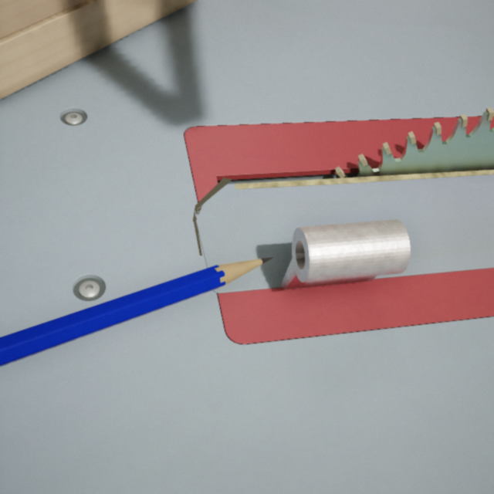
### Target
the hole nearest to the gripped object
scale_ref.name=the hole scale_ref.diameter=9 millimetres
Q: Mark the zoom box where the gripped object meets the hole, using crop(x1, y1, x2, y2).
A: crop(190, 210, 340, 360)
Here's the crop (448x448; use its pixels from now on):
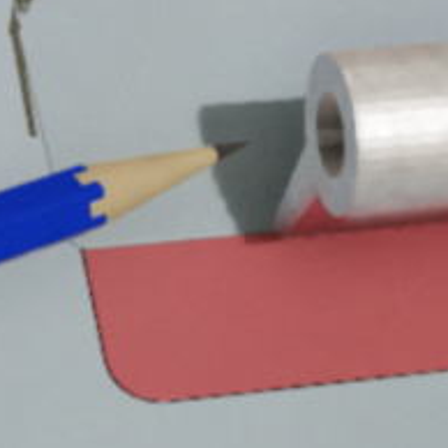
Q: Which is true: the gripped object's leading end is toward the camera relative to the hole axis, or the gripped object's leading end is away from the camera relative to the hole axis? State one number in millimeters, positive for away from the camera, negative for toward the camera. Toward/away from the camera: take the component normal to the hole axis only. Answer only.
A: -5
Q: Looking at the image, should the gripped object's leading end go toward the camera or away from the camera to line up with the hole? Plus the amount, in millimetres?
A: Away, 5 mm
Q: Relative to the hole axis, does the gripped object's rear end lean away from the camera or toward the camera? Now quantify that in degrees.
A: Toward, 22 degrees
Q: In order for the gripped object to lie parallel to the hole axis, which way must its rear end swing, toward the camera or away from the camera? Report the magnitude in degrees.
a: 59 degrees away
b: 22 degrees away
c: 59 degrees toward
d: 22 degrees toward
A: b
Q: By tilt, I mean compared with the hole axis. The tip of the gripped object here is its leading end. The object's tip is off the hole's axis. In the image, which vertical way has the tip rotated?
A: Up
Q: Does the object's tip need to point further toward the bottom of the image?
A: Yes
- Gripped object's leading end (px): (246, 142)
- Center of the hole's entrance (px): (330, 135)
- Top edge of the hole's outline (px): (326, 90)
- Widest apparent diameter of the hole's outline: 87 px
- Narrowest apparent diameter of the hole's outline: 27 px
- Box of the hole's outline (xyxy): [316, 91, 344, 178]
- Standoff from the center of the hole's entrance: 10 mm
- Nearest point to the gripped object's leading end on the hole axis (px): (234, 143)
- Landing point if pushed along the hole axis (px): (344, 133)
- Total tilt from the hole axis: 25 degrees
